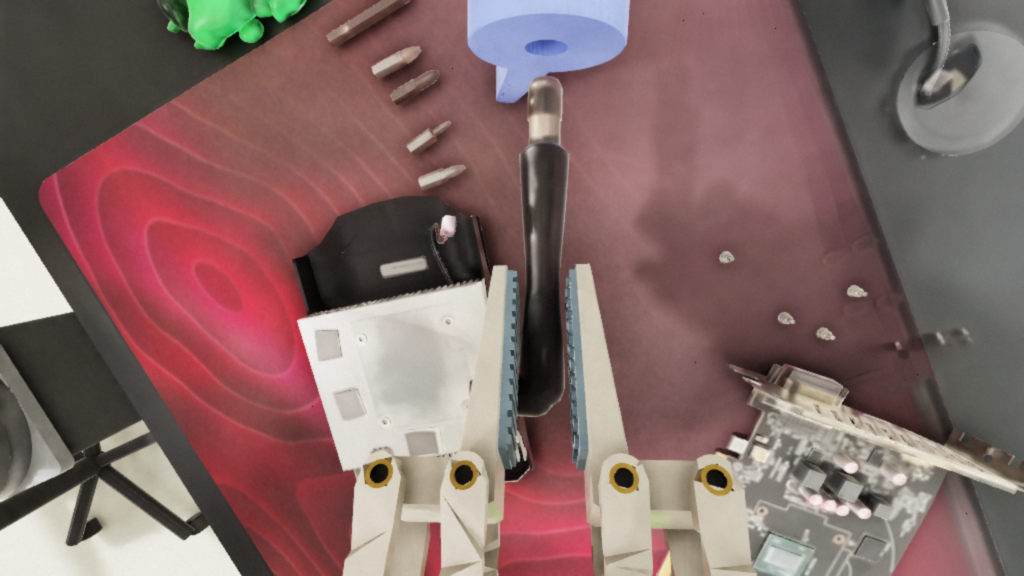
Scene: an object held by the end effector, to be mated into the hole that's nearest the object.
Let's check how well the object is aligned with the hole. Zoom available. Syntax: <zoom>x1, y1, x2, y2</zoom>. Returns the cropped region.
<zoom>380, 0, 660, 280</zoom>
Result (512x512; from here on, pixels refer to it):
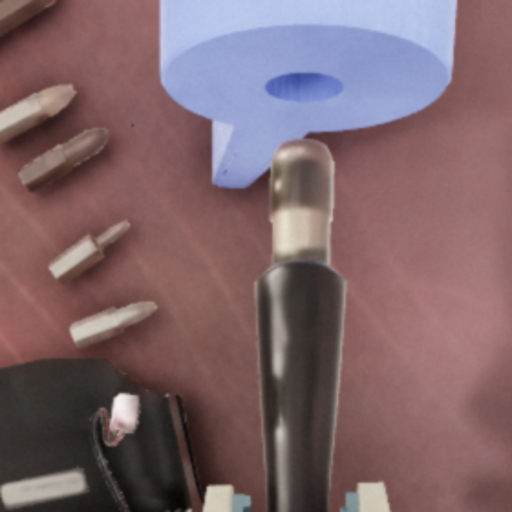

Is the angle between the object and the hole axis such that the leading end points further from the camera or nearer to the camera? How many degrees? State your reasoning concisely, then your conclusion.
If it were straight, the object would be seen about 75° from end-on
It's seen about 65° from end-on
Its rear end leans 75 - 65 = 10° nearer to the camera, so its leading end points further from the camera
Answer: Further, 10 degrees

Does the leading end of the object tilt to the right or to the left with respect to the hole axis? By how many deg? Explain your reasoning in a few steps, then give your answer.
Leading end at (302, 150)
50 mm back along its center line: (296, 432)
If it were straight, that would be at (292, 434)
The difference has a component of 3.0 px to the right
At about 5.47 px/mm, that's 3.0 / 5.47 = 0.5 mm
Its rear end leans asin(0.5 / 50) = 1° that way, so its leading end points to the left
Answer: Left, 1 degree

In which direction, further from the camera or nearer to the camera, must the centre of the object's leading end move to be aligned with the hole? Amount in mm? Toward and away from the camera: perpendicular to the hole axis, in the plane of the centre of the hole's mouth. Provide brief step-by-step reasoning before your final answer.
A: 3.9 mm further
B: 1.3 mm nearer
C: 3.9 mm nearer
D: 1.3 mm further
Leading end at (302, 150), hole at (304, 87)
Gap along the axis ≈ 11.7 mm
Pushed straight in, it lands at (304, 79)
Its miss has a component of 8.4 px nearer to the camera
Scale that way ≈ 2.14 px/mm
Offset = 8.4 / 2.14 = 3.9 mm
Answer: A

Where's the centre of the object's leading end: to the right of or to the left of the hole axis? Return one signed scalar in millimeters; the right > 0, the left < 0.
0.1

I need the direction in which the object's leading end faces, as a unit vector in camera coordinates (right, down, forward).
[0.02, -1.00, -0.01]

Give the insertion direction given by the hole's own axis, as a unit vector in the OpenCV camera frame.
[0.02, -0.98, -0.18]

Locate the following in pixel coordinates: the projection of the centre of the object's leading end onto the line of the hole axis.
(301, 157)
